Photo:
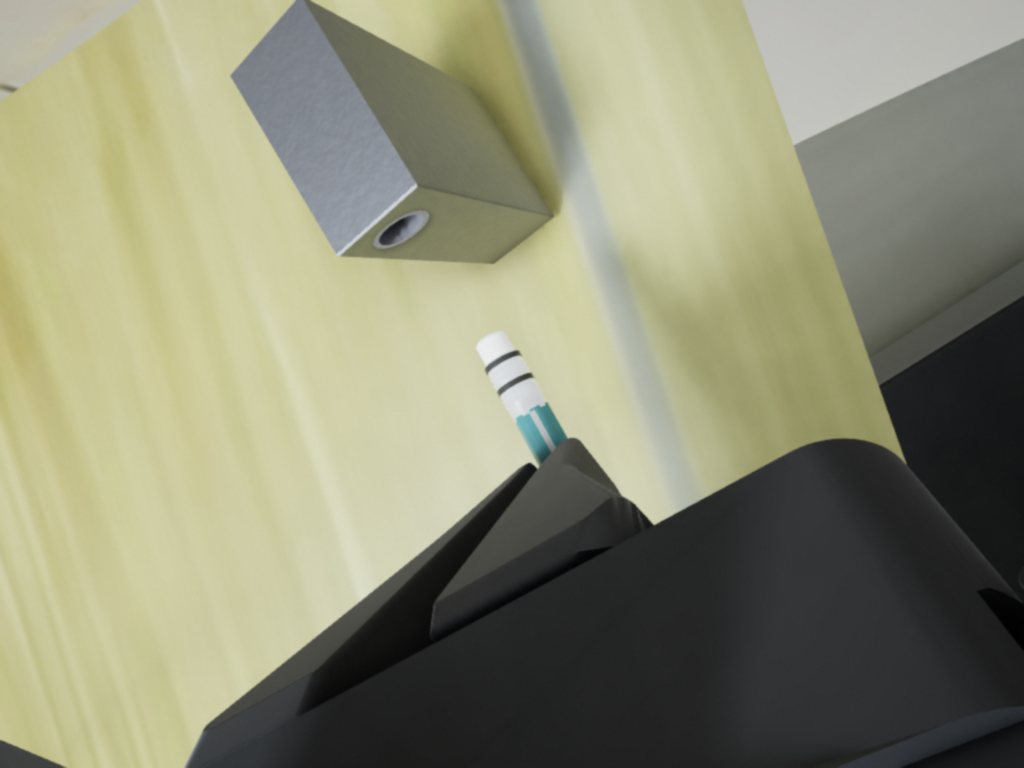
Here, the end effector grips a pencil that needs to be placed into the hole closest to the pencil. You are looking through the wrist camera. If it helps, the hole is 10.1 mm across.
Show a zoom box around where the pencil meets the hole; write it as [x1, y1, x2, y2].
[280, 200, 610, 530]
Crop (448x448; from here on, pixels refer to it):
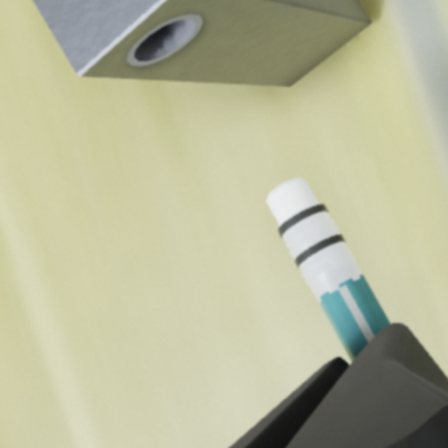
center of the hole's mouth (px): (165, 40)
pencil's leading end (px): (284, 187)
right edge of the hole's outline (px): (195, 22)
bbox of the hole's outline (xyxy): [134, 19, 195, 61]
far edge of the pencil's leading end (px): (286, 192)
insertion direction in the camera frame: [-0.52, -0.85, 0.11]
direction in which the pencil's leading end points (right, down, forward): [-0.48, -0.86, 0.18]
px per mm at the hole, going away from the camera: 2.5
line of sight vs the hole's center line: 69°
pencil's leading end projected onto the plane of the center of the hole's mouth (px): (191, 35)
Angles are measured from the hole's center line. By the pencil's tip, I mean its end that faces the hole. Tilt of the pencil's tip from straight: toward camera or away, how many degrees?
Away, 4°
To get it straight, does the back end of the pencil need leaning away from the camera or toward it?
Away from the camera
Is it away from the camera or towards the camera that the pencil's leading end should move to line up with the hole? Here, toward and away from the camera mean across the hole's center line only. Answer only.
towards
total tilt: 5°
